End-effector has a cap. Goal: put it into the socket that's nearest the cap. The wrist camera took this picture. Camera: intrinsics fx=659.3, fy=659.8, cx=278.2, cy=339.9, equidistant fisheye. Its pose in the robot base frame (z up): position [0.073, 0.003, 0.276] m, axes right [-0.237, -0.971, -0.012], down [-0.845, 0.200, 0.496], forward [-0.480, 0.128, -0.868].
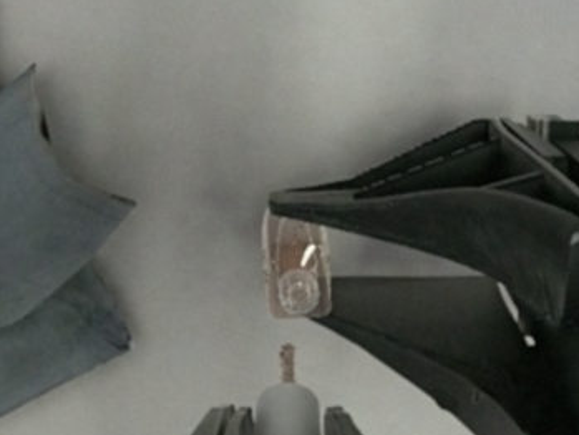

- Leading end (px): (287, 348)
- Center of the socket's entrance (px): (298, 298)
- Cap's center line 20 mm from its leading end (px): (287, 395)
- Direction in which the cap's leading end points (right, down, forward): [0.02, -0.55, 0.84]
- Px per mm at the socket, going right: 3.5
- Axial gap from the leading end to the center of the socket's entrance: 21.0 mm
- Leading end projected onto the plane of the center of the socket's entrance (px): (287, 311)
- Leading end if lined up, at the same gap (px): (300, 334)

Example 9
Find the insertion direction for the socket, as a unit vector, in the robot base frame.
[0.00, 0.00, -1.00]

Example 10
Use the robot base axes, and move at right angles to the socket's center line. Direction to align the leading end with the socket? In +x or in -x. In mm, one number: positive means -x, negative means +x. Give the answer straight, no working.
-3.2

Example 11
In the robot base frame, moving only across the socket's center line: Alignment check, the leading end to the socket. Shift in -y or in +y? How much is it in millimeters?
4.0 mm -y

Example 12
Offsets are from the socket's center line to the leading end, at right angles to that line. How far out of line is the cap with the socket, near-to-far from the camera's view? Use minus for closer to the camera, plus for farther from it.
+4.0 mm

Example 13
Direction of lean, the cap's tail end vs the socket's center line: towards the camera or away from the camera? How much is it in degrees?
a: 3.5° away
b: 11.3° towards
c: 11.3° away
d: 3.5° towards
a

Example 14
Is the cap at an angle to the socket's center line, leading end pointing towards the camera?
Yes

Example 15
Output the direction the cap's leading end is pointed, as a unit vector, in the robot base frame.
[0.06, -0.02, -1.00]

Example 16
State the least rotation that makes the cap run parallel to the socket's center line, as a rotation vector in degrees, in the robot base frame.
[1, 3, 0]
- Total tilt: 3.6°
